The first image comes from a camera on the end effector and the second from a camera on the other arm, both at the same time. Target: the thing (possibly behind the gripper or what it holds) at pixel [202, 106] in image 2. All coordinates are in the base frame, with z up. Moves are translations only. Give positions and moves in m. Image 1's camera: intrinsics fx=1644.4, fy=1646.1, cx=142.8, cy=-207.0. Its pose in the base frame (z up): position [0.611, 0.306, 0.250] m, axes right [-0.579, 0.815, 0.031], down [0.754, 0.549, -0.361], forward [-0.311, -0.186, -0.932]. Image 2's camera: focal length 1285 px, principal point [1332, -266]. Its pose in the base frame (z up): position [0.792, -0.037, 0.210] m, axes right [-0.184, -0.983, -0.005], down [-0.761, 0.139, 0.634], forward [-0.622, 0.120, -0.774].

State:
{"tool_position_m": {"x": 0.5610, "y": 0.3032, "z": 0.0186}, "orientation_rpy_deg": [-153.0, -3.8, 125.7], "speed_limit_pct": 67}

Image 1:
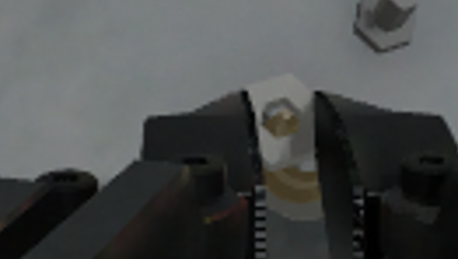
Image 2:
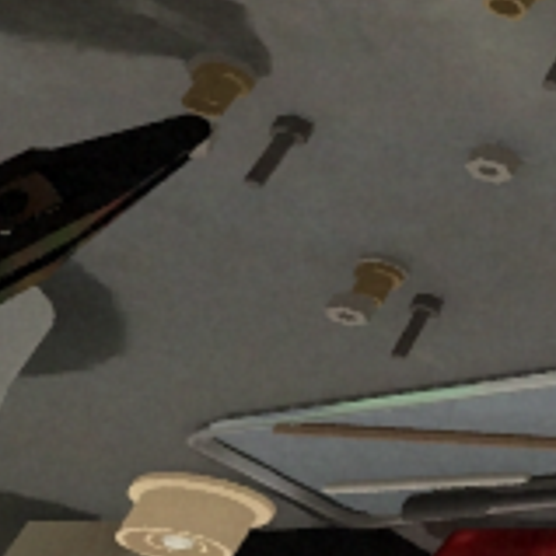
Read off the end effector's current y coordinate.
0.3032
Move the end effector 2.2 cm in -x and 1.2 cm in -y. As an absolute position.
{"x": 0.5390, "y": 0.2912, "z": 0.0186}
